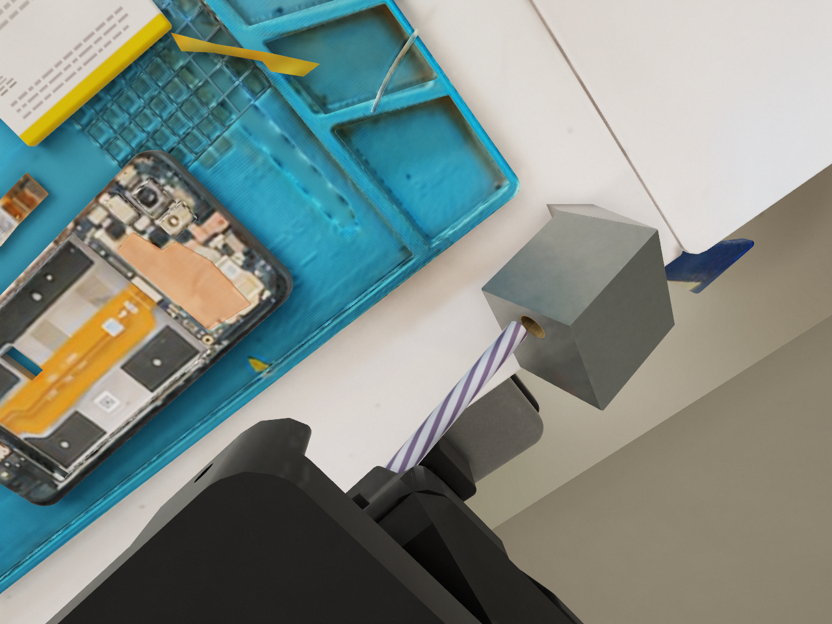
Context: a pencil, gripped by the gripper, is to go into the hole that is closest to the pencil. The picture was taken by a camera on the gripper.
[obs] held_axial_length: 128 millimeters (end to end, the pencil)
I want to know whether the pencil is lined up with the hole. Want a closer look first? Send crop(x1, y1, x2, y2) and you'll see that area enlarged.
crop(450, 280, 570, 400)
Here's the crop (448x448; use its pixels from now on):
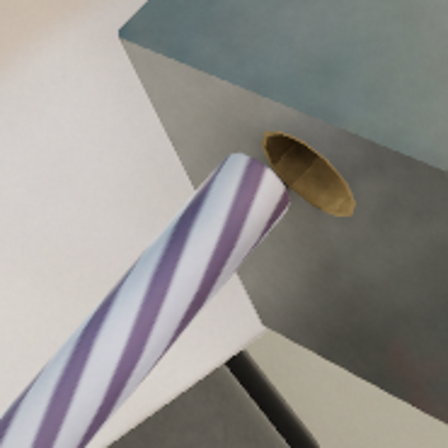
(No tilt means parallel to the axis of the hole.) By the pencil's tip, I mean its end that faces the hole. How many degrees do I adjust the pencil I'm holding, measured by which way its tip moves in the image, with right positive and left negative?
2°
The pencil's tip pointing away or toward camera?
away
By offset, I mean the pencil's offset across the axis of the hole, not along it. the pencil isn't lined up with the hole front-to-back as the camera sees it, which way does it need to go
forward, toward the camera
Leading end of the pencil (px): [259, 179]
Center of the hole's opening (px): [307, 174]
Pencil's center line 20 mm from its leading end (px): [127, 333]
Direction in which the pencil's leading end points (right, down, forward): [0.66, -0.68, 0.31]
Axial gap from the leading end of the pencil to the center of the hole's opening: 2.2 mm
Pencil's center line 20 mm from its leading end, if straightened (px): [118, 329]
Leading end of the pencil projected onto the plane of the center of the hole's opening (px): [274, 163]
